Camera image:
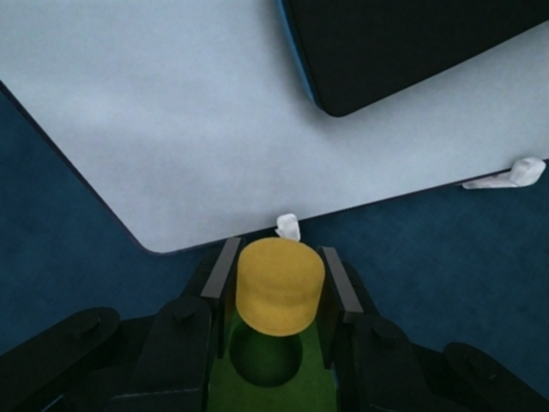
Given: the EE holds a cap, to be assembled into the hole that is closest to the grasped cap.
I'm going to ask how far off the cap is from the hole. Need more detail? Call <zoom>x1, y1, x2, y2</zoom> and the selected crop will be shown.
<zoom>140, 142, 410, 412</zoom>
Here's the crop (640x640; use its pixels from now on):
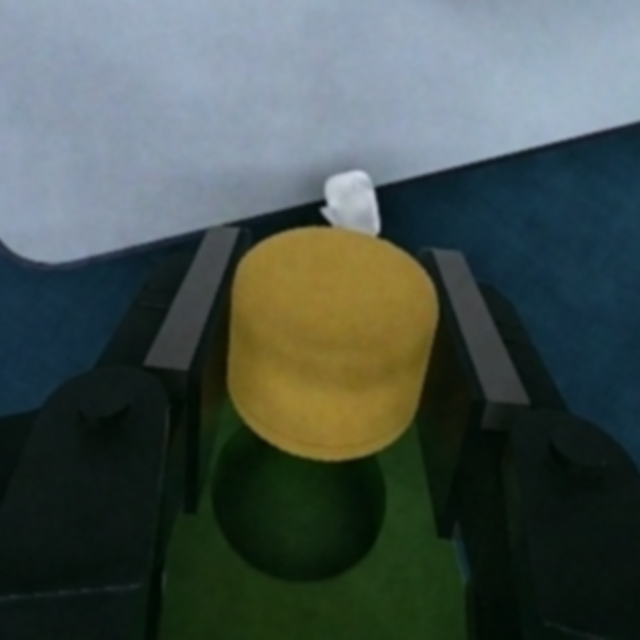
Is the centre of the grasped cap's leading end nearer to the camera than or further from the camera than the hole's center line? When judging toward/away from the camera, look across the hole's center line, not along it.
Nearer
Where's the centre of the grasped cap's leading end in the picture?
[323, 372]
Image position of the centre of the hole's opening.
[300, 482]
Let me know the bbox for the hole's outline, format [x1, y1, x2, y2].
[210, 407, 386, 581]
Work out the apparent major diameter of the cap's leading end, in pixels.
194
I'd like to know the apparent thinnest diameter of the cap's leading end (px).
153
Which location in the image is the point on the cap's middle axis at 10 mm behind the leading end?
[330, 325]
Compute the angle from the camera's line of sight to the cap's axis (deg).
43
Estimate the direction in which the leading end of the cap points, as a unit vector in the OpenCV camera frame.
[-0.10, 0.90, 0.43]
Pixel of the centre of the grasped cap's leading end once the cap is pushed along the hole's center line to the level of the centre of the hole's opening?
[299, 500]
